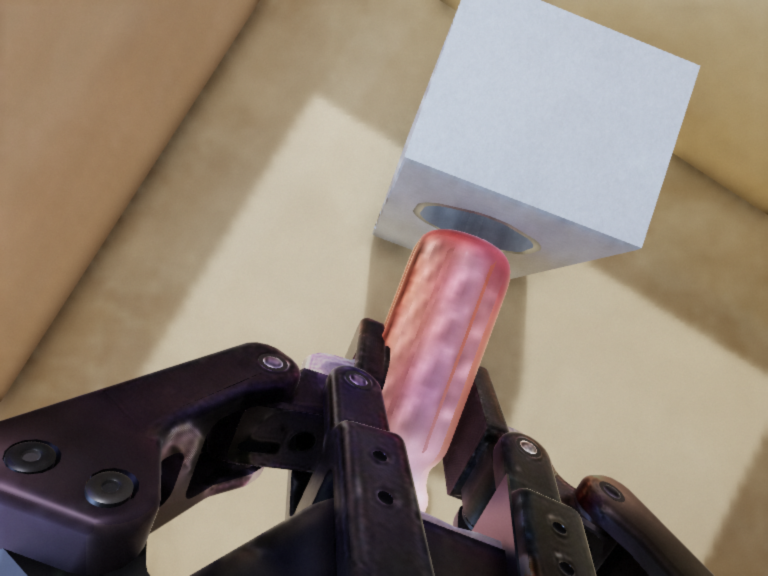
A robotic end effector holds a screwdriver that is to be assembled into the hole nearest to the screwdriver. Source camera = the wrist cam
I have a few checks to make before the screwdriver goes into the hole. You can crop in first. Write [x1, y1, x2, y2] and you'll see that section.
[350, 110, 760, 520]
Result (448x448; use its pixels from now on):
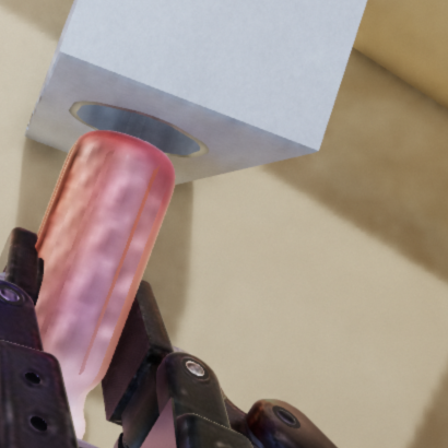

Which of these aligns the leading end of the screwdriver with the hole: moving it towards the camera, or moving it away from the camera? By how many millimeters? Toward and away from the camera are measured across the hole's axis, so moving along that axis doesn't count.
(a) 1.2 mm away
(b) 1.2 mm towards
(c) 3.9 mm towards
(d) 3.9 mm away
d

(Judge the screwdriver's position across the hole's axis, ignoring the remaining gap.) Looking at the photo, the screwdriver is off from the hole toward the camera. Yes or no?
Yes

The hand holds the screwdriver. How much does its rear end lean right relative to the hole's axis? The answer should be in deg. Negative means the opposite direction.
-1

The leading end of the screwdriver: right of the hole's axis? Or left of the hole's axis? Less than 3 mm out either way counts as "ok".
ok
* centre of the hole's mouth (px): (136, 131)
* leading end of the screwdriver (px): (132, 139)
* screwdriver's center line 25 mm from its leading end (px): (98, 229)
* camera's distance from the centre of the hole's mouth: 16.3 cm
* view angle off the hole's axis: 76 degrees
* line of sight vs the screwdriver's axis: 78 degrees
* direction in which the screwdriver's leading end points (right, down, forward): [0.36, -0.93, 0.07]
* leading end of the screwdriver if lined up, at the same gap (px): (132, 143)
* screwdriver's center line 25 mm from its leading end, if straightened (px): (100, 230)
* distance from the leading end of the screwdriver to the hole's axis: 3.9 mm
